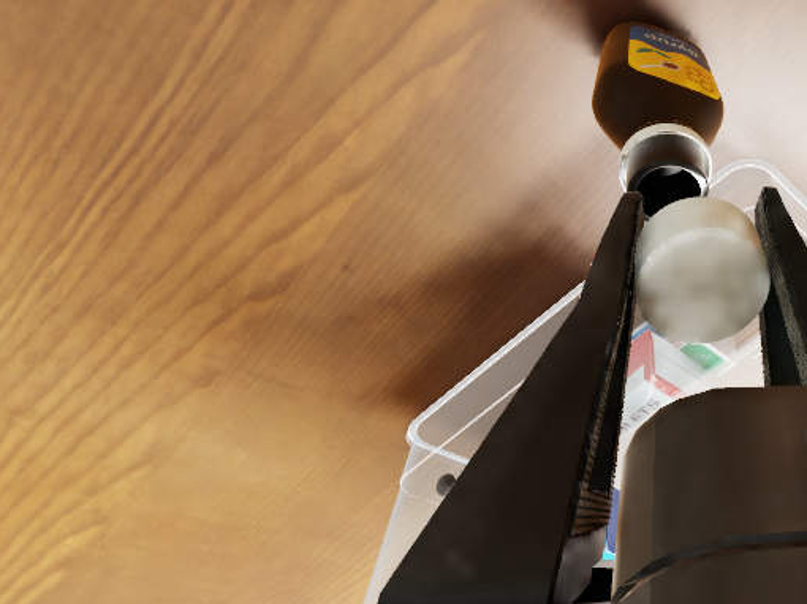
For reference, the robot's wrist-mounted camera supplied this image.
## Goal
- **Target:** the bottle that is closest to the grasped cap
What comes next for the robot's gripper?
Tilt the grasped cap's rear end 11° away from the camera, pivoting on its leading end. Shift the grasped cap 5.9 mm left and 3.9 mm away from the camera. Then slide it straight on.
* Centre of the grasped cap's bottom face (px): (698, 253)
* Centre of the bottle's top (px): (668, 194)
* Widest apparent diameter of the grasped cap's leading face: 126 px
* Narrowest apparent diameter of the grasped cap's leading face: 110 px
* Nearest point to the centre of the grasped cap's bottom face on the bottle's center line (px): (675, 269)
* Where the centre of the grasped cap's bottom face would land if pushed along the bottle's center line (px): (686, 180)
